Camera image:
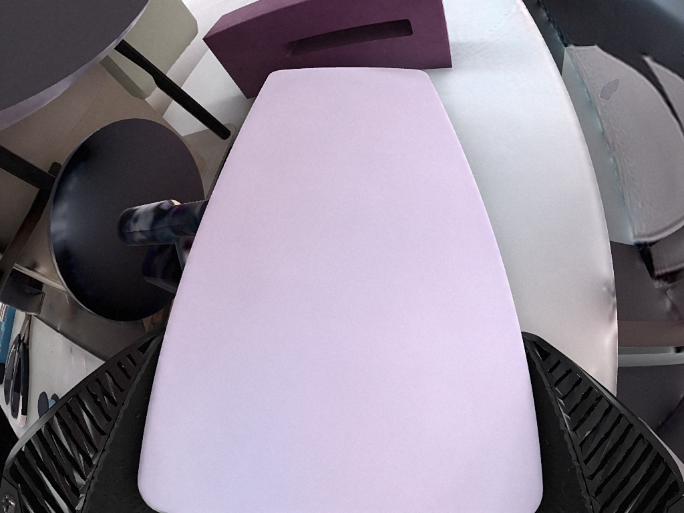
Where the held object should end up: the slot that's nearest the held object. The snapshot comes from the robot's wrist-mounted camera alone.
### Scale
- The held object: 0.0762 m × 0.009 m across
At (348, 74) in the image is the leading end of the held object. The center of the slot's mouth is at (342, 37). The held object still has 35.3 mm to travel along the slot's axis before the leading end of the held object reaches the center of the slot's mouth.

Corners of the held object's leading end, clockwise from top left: (274, 69), (422, 69), (420, 84), (276, 85)
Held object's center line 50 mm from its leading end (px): (346, 124)
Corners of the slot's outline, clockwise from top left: (278, 45), (409, 18), (413, 35), (286, 58)
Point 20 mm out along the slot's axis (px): (336, 55)
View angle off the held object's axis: 22°
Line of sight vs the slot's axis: 32°
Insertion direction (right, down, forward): [0.17, -0.92, 0.34]
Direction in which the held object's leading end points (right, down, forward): [0.02, -0.81, 0.59]
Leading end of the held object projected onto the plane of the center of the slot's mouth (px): (358, 39)
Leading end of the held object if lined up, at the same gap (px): (330, 72)
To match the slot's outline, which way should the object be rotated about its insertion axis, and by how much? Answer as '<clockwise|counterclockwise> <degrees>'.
counterclockwise 16
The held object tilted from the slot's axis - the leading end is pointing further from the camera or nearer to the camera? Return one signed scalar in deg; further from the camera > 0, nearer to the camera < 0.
17
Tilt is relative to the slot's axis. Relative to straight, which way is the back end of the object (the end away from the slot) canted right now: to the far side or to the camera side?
Camera side
